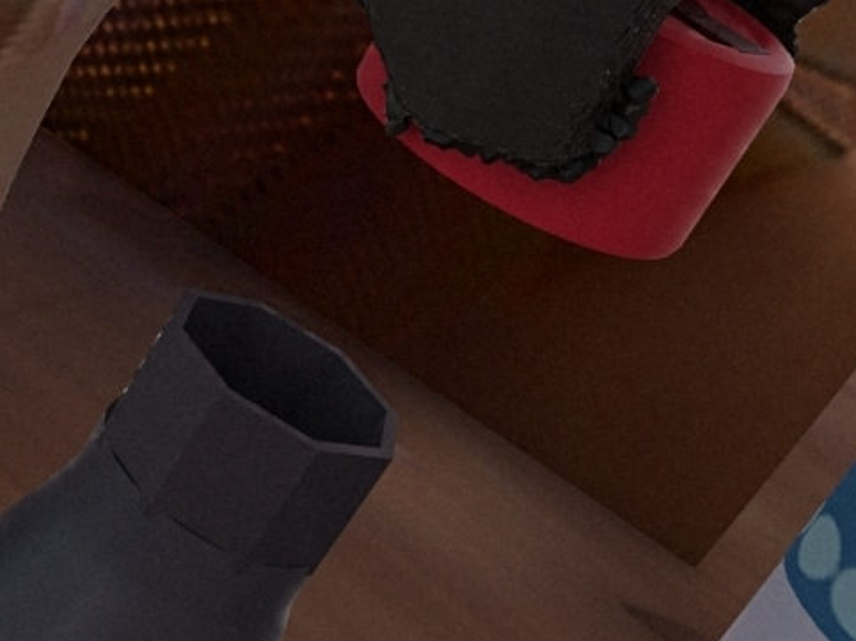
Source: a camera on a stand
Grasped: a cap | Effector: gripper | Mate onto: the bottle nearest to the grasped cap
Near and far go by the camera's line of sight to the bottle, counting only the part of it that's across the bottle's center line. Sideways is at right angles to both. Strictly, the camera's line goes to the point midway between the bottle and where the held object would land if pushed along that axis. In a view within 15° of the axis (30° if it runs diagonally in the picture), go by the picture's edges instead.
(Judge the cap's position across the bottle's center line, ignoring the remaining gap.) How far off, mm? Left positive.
-6.7 mm
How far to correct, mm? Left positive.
6.7 mm
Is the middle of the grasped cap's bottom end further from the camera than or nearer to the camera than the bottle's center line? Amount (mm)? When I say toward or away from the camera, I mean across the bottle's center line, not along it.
Nearer, 2.8 mm
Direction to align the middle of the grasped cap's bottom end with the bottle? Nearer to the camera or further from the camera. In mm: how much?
Further, 2.8 mm
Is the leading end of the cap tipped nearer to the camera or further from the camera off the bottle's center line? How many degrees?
Further, 4°
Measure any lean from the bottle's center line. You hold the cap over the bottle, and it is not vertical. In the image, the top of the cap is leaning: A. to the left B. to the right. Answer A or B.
A
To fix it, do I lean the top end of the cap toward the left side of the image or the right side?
Right side
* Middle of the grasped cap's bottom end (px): [514, 155]
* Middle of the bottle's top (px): [286, 369]
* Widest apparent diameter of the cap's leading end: 368 px
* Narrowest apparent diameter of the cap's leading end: 103 px
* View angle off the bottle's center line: 68°
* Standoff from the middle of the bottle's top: 30.7 mm
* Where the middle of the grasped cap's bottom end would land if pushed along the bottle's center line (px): [338, 417]
